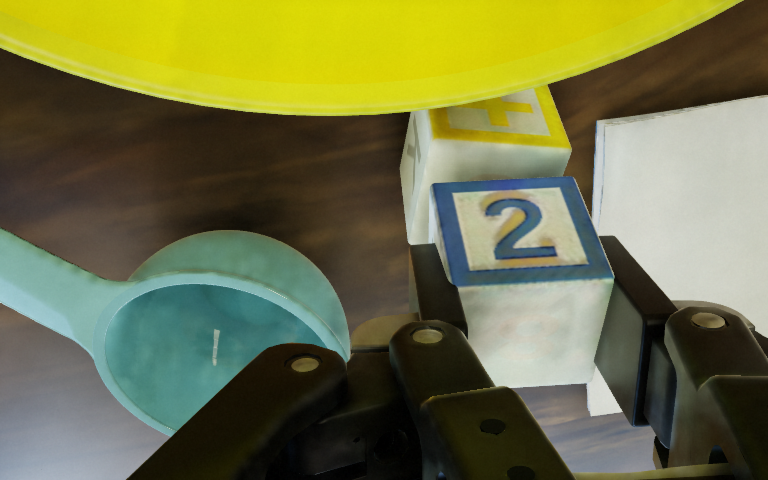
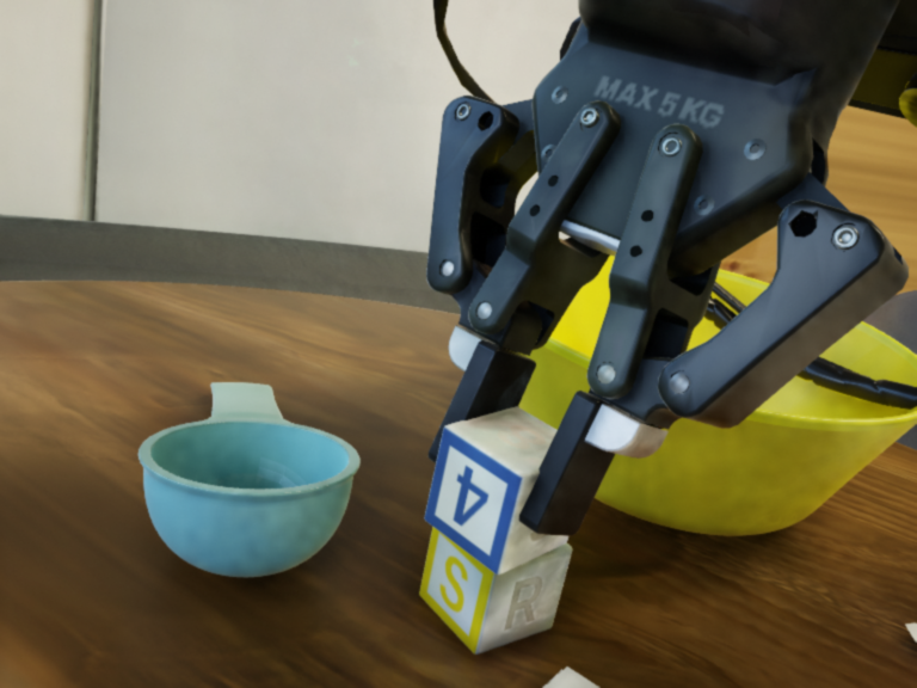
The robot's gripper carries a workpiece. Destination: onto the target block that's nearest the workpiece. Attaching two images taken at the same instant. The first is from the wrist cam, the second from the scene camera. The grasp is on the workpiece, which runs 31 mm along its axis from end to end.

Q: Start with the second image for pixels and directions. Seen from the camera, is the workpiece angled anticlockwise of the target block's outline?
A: Yes

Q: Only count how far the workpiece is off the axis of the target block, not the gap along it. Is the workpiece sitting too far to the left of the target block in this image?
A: Yes

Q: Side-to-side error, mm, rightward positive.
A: -2.2 mm

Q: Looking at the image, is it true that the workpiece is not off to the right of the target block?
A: Yes

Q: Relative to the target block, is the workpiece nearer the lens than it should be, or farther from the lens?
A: Nearer

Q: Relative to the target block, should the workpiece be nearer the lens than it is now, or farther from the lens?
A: Farther

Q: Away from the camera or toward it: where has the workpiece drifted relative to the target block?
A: Toward it
